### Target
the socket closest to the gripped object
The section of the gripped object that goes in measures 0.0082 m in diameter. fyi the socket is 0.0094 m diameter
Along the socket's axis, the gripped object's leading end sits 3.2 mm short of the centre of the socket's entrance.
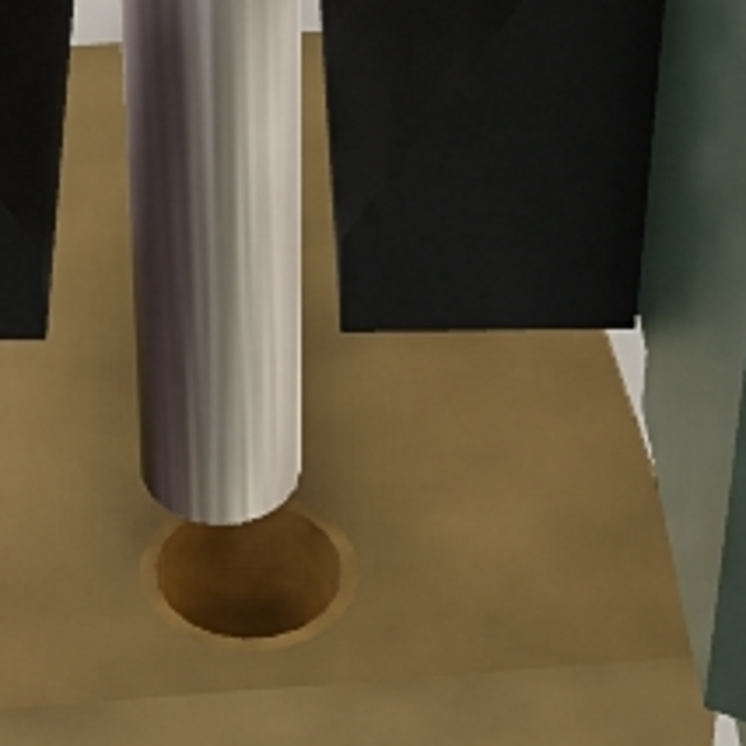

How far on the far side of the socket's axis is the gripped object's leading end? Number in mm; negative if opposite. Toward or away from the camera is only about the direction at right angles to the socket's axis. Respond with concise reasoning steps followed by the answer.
Leading end at (220, 472), socket at (249, 569)
Gap along the axis ≈ 3.2 mm
Pushed straight in, it lands at (221, 518)
Its miss has a component of 50.4 px farther from the camera
Scale that way ≈ 14.06 px/mm
Offset = 50.4 / 14.06 = 3.6 mm
Answer: +3.6
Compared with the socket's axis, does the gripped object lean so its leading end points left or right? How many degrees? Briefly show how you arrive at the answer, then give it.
Leading end at (220, 472)
20 mm back along its center line: (213, 156)
If it were straight, that would be at (217, 153)
The difference has a component of 3.6 px left
At about 21.21 px/mm, that's 3.6 / 21.21 = 0.2 mm
Its rear end leans asin(0.2 / 20) = 1° that way, so its leading end points right
Answer: Right, 1 degree
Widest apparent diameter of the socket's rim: 187 px
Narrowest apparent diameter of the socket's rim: 135 px
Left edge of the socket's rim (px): (155, 569)
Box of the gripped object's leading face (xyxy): [140, 416, 301, 530]
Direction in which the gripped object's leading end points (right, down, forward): [0.02, 0.86, 0.51]
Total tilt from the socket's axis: 1 degree
